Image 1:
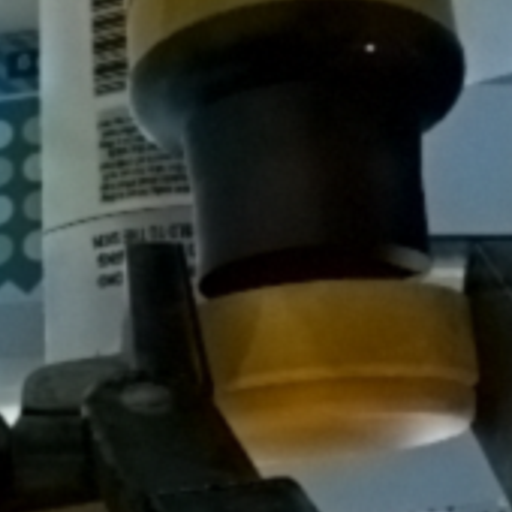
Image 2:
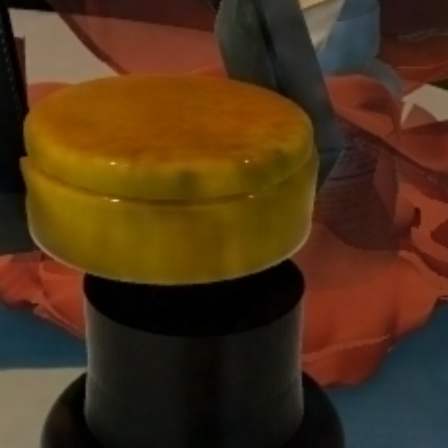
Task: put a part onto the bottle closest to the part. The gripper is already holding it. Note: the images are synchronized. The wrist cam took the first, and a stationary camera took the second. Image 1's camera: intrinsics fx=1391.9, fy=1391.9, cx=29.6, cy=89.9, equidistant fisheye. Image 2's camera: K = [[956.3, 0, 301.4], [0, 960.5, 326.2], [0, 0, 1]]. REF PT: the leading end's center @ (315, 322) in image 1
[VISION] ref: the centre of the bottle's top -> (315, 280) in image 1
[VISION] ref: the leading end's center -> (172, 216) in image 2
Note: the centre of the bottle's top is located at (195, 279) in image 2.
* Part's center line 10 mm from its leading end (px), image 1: (321, 399)
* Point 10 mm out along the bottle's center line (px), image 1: (321, 353)
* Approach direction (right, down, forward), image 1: [-0.01, -0.91, 0.40]
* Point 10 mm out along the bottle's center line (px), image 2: (194, 214)
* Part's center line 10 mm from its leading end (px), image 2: (171, 150)
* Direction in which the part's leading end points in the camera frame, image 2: [-0.06, 0.85, 0.52]
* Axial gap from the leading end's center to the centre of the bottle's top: 7 mm
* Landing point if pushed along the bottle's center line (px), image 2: (173, 261)
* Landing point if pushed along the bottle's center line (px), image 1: (310, 267)
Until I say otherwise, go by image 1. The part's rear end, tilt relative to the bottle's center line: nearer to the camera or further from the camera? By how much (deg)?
0 degrees
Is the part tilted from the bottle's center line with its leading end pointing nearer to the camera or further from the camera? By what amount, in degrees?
0 degrees
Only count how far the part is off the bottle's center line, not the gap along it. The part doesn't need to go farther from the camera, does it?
Yes, it does.
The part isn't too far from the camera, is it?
No, it isn't.
